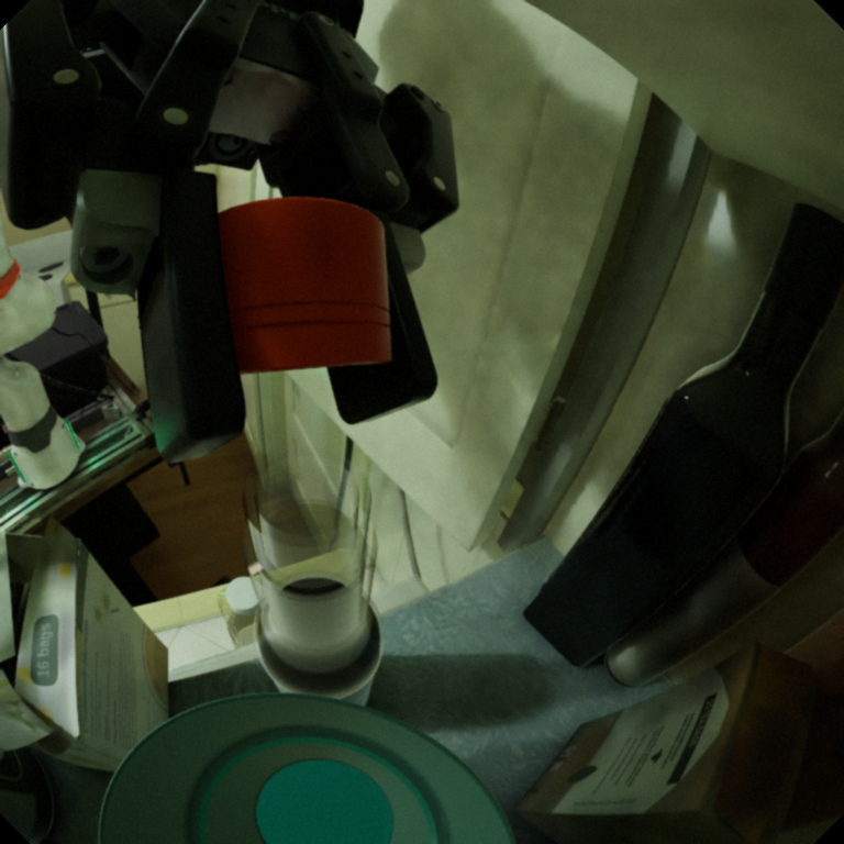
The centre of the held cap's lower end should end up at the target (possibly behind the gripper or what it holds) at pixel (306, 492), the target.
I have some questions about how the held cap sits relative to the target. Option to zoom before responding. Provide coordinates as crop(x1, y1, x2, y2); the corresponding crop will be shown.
crop(30, 120, 490, 580)
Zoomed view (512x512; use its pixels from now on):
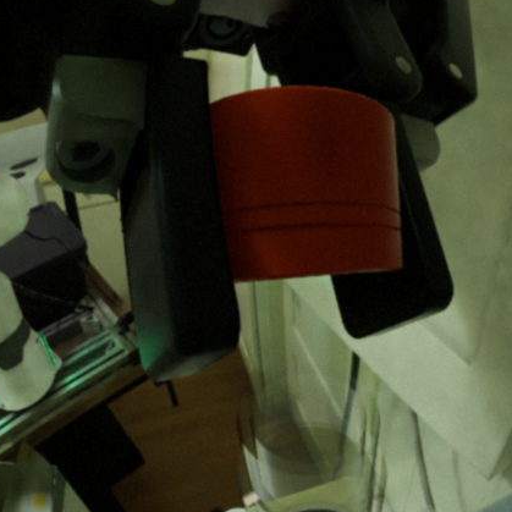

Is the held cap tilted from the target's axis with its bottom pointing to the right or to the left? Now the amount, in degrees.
4° right

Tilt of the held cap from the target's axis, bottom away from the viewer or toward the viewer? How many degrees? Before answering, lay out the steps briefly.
If it were straight, the held cap would be seen about 59° from end-on
It's seen about 90° from end-on
Its top leans 90 - 59 = 31° away from the viewer, so its bottom points toward the viewer
Answer: 31° toward

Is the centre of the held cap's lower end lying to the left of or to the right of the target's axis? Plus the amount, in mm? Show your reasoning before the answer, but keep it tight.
Bottom at (293, 277), target at (308, 414)
Gap along the axis ≈ 26.7 mm
Pushed straight on, it lands at (297, 405)
Its miss has a component of 9.7 px to the left
Scale that way ≈ 5.5 px/mm
Offset = 9.7 / 5.5 = 1.8 mm
Answer: 1.8 mm left

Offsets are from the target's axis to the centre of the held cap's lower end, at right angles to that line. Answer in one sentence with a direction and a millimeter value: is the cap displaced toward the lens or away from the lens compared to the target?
It is displaced 2.3 mm away from the lens.
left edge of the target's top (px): (235, 417)
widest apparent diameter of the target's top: 144 px
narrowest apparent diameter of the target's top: 110 px
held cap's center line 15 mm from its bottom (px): (288, 174)
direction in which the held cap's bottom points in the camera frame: [0.05, 0.99, 0.15]
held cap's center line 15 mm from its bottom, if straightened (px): (294, 177)
